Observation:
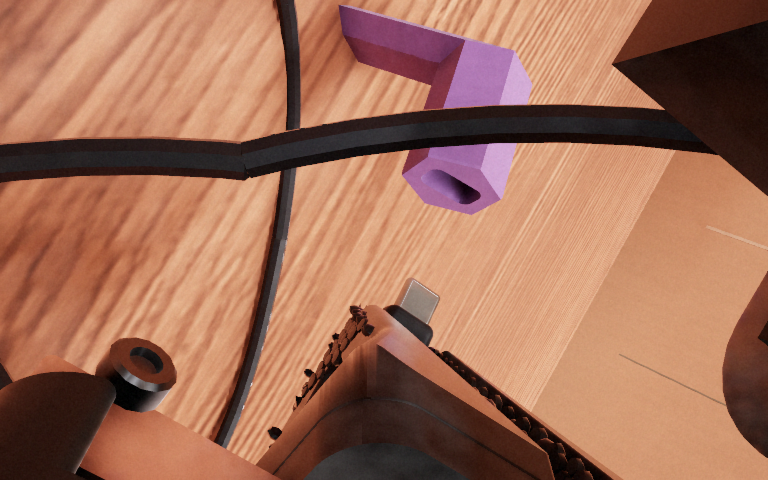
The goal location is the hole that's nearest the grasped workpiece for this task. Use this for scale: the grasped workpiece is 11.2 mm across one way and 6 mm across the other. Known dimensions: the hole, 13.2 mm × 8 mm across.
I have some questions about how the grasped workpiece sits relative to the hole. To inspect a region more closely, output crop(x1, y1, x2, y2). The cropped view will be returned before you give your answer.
crop(360, 160, 600, 400)
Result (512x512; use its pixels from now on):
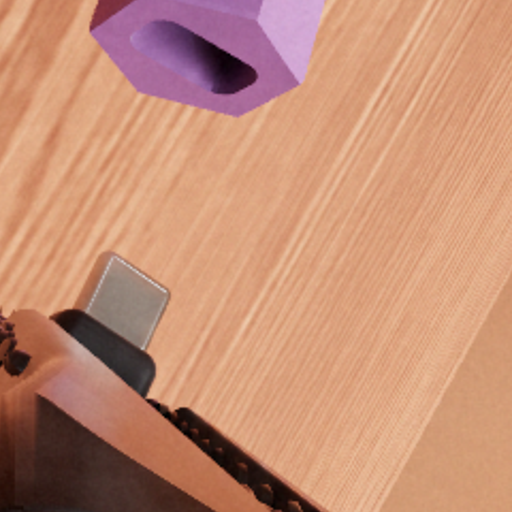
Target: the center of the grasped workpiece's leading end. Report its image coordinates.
(138, 269)
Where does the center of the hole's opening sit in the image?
(193, 58)
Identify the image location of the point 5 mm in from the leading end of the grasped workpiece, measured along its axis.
(116, 314)
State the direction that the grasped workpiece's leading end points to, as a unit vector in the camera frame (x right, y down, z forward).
[0.42, -0.81, 0.40]
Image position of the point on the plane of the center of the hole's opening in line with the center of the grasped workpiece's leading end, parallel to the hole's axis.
(204, 50)
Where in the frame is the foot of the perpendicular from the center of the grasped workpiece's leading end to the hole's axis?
(127, 275)
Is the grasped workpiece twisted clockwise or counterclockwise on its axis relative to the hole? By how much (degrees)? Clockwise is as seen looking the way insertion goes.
0°
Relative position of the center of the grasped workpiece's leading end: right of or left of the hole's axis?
Right
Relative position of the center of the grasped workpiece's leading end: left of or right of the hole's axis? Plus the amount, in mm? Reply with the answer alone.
Right, 0.8 mm
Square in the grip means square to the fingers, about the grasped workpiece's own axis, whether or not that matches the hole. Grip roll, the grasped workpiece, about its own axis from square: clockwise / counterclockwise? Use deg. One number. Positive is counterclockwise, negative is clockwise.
-1
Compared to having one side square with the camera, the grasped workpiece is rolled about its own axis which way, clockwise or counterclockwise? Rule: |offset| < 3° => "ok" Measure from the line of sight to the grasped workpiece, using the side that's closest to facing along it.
Clockwise
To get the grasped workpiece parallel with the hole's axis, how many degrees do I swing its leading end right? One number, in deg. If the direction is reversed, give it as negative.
-8
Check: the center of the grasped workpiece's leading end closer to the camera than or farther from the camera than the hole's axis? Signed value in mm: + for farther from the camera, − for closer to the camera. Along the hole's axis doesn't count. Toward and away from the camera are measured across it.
-2.1
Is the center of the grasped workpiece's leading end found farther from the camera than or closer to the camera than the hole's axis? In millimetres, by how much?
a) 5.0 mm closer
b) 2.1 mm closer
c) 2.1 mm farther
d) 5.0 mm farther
b
